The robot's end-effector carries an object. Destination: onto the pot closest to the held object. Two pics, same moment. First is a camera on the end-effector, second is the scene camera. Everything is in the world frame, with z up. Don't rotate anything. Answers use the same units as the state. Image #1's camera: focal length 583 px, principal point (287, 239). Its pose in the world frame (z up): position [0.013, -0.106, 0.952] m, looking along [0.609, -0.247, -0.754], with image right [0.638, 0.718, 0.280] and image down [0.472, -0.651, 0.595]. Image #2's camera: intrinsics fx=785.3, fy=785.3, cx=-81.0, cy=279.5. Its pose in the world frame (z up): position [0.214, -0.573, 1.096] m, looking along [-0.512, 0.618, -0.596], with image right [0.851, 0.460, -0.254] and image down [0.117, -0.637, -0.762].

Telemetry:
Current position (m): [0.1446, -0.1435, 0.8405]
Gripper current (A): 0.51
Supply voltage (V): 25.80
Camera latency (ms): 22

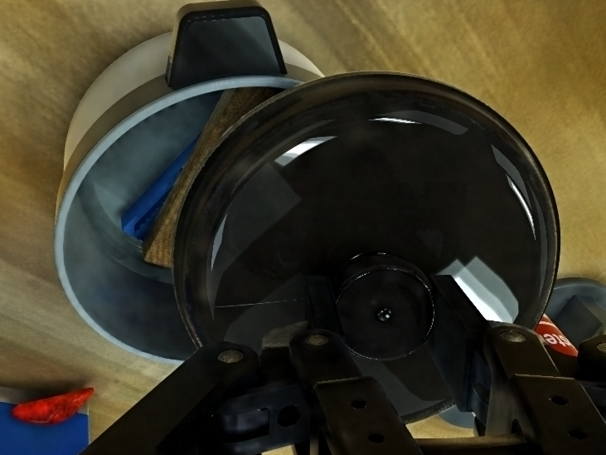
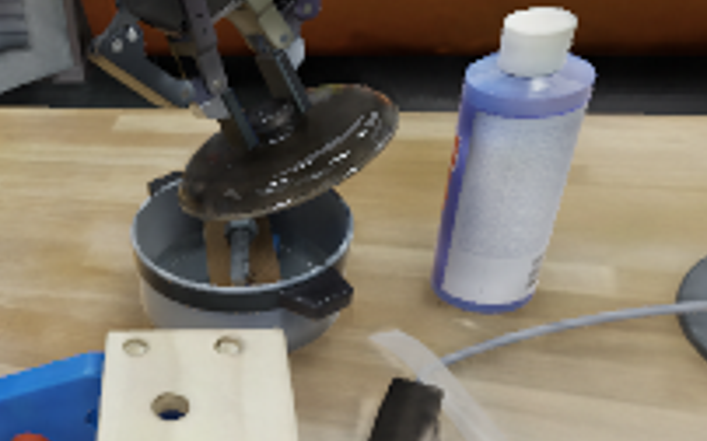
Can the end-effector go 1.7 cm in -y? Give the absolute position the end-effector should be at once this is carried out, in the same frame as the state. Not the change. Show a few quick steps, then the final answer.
Now at [0.1446, -0.1435, 0.8405]
Move by [0.0000, -0.0170, 0.0000]
x: 0.1446 + 0.0000 = 0.1446
y: -0.1435 - 0.0170 = -0.1605
z: 0.8405 + 0.0000 = 0.8405
Answer: [0.1446, -0.1605, 0.8405]
